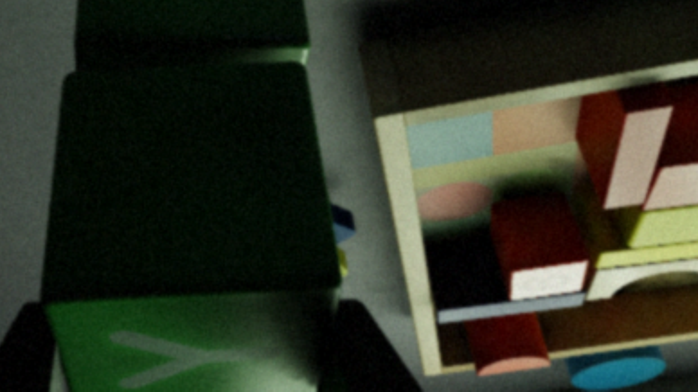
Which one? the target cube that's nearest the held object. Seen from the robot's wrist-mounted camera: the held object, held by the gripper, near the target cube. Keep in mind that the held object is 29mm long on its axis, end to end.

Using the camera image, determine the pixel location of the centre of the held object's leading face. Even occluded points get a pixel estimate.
(188, 137)
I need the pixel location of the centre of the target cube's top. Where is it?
(188, 111)
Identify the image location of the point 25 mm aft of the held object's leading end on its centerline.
(195, 320)
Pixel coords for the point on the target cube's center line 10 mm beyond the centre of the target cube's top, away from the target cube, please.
(190, 177)
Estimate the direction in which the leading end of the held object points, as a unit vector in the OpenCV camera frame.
[-0.06, -0.69, 0.72]
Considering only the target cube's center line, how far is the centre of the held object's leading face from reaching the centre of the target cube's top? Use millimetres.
3.9 mm
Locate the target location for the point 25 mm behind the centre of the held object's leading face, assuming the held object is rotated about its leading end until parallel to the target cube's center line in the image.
(194, 327)
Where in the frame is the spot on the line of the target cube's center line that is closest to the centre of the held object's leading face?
(189, 136)
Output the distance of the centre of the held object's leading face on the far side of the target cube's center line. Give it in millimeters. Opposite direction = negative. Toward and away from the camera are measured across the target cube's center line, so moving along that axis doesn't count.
+0.3
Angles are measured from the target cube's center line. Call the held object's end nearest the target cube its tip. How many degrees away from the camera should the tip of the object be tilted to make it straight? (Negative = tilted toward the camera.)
-4.3°
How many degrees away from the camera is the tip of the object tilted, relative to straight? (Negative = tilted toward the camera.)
4.3°
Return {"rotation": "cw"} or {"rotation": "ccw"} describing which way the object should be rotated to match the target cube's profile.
{"rotation": "cw"}
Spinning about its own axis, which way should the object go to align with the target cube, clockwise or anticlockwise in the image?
It should go clockwise.
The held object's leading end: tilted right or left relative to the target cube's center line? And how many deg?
left, 0.2°
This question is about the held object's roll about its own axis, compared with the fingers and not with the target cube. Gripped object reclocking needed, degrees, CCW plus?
-5.1°
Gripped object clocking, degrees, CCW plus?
+5.1°
